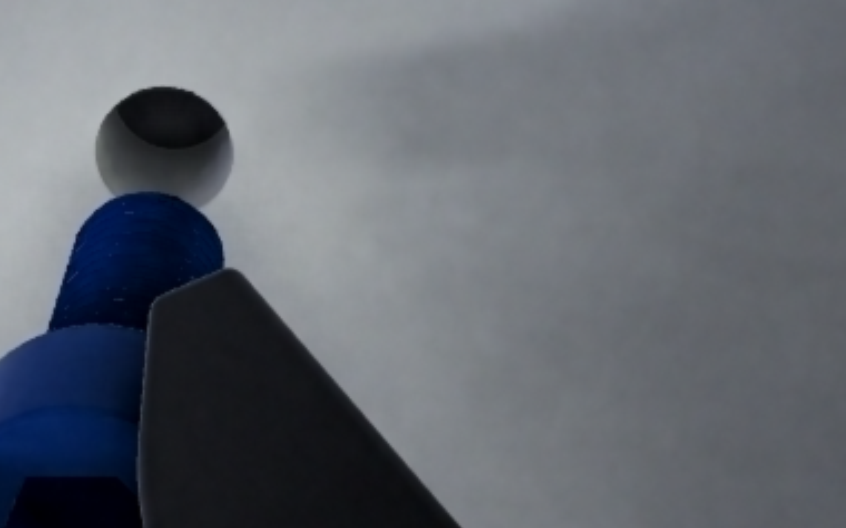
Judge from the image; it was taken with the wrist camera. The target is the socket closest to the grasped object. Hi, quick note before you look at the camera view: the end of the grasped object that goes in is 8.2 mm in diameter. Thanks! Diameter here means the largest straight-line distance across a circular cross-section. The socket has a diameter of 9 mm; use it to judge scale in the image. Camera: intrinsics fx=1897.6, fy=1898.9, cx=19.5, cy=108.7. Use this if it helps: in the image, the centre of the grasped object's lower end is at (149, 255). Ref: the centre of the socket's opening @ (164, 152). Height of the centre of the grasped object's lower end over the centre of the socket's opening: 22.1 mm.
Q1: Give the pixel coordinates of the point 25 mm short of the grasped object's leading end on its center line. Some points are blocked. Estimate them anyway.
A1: (93, 504)
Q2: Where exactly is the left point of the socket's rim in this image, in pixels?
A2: (96, 142)
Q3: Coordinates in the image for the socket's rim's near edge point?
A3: (174, 88)
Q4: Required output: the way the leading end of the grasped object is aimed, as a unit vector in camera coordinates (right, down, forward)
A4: [0.16, -0.36, 0.92]
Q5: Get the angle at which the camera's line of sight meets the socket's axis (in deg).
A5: 19°
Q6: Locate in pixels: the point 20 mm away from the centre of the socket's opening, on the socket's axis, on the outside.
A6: (145, 268)
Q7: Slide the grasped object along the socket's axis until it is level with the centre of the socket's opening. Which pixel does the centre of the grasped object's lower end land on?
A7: (169, 130)
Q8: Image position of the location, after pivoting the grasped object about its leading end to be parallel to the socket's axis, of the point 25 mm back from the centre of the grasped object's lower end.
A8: (114, 476)
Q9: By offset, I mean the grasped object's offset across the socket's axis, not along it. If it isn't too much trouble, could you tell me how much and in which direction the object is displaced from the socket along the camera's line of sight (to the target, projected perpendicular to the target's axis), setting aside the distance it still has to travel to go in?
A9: 1.6 mm toward the camera
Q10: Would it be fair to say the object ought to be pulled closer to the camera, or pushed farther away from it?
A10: pushed
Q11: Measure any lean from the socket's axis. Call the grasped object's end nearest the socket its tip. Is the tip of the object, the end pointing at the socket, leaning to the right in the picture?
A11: Yes
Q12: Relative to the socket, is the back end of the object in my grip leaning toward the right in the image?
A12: No
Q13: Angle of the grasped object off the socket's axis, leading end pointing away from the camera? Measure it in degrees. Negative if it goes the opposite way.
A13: -4
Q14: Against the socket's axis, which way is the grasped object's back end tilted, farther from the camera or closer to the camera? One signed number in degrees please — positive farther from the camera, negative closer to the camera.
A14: +4
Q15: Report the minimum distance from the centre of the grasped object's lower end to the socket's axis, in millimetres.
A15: 1.6 mm
